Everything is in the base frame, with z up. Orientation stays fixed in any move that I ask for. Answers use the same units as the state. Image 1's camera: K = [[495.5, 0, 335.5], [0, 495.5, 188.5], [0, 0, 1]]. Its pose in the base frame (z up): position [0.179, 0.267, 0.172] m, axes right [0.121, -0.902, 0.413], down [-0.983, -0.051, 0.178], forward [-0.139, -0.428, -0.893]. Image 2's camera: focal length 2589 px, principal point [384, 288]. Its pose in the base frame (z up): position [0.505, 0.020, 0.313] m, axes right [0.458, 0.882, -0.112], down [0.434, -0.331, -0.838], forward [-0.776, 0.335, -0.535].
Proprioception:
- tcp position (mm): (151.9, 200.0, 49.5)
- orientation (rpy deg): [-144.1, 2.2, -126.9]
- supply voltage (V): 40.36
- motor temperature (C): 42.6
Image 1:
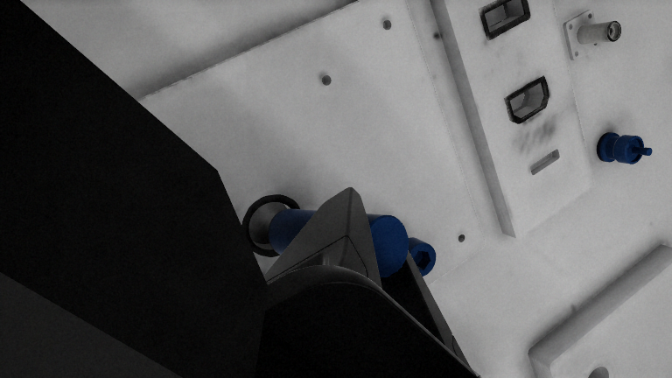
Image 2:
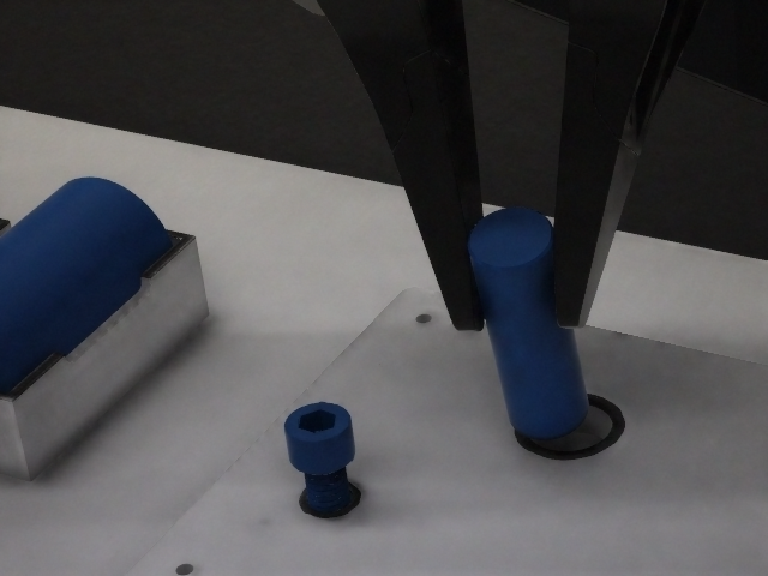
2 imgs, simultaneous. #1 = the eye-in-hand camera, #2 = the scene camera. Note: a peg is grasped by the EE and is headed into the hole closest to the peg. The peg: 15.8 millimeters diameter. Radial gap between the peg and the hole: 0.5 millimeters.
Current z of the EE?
49.5 mm
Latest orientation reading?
[-144.1, 2.2, -126.9]
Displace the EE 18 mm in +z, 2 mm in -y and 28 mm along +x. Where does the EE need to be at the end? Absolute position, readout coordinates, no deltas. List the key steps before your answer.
Now at (151.9, 200.0, 49.5)
Move by (28.0, -2.0, 18.0)
x: 151.9 + 28.0 = 179.9
y: 200.0 - 2.0 = 198.0
z: 49.5 + 18.0 = 67.5
Answer: (179.9, 198.0, 67.5)
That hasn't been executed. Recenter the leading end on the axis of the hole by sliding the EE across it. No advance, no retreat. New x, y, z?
(152.6, 203.8, 49.5)
